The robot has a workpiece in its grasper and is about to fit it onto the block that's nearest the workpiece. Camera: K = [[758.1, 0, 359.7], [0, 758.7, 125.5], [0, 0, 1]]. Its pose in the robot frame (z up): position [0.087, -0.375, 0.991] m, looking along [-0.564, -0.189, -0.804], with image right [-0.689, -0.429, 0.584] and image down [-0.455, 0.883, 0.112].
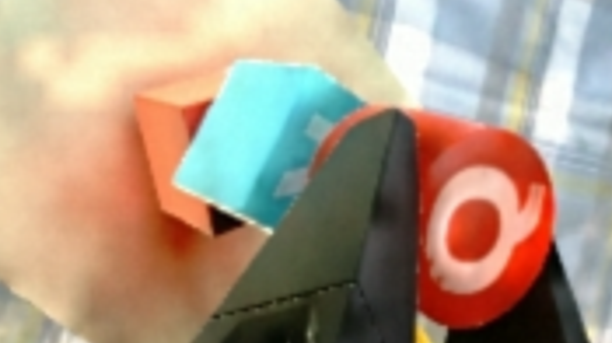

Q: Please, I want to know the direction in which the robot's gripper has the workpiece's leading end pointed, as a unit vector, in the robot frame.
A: [-0.02, -0.06, -1.00]
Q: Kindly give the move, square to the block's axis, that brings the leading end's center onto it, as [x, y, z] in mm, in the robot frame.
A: [4.0, 0.2, 0.0]
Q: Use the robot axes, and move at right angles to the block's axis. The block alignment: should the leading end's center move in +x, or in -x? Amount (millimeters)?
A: +x, 4.0 mm
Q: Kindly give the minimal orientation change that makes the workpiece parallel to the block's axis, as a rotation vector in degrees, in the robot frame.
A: [3, -1, 0]
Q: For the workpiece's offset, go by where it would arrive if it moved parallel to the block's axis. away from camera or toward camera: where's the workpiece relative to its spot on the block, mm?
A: away from camera, 4.0 mm
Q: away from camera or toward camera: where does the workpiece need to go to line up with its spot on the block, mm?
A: toward camera, 4.0 mm
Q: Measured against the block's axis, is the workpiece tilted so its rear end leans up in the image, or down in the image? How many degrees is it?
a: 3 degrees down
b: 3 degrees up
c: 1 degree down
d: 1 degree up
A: a
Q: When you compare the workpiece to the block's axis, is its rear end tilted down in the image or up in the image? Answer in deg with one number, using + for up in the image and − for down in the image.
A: -3
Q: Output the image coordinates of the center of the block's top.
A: (335, 172)
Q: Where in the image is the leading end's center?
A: (376, 187)
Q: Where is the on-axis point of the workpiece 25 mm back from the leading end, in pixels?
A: (470, 224)
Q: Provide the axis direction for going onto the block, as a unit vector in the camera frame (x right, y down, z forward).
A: [-0.58, -0.11, 0.80]
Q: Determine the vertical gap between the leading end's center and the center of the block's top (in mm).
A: 8.0 mm
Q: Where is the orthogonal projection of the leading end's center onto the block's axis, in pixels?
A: (360, 179)
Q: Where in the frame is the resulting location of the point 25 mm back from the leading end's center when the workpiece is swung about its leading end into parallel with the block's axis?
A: (475, 217)
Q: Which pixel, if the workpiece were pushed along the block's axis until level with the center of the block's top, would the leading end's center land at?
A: (351, 180)
